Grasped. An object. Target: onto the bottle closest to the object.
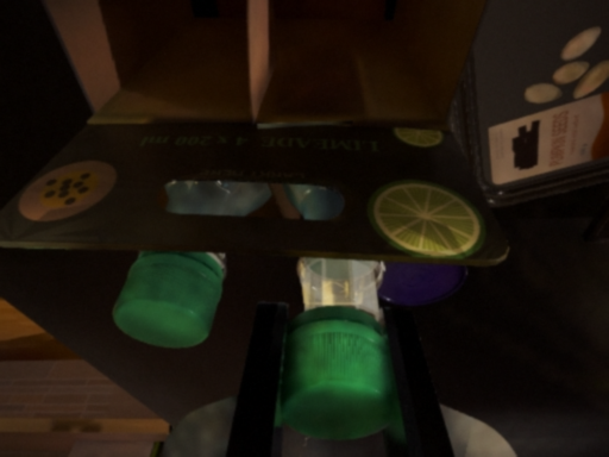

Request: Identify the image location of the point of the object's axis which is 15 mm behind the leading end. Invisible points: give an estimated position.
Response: [335, 397]
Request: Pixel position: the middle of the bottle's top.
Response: [342, 323]
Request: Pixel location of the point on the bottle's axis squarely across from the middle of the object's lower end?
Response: [343, 341]
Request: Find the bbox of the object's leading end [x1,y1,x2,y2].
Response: [284, 305, 383, 365]
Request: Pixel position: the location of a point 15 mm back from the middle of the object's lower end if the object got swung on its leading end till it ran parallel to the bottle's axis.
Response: [335, 401]
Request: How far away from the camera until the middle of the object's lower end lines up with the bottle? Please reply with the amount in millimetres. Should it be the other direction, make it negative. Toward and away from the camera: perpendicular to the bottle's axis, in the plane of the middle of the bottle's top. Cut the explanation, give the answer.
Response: 1.8
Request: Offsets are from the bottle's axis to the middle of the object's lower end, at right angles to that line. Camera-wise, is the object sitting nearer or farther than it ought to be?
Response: nearer
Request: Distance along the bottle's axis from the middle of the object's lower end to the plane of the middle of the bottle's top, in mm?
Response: 5.0 mm
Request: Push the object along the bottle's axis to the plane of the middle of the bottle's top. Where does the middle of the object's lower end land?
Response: [333, 320]
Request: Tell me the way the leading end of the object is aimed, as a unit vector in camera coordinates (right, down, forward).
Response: [0.04, -0.60, 0.80]
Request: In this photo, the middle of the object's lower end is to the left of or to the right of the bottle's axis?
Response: left
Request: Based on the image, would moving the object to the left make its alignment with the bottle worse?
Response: Yes
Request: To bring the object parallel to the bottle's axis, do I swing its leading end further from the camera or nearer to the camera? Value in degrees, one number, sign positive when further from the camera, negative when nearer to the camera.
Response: -8.1
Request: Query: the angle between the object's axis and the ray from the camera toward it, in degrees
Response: 54.5°
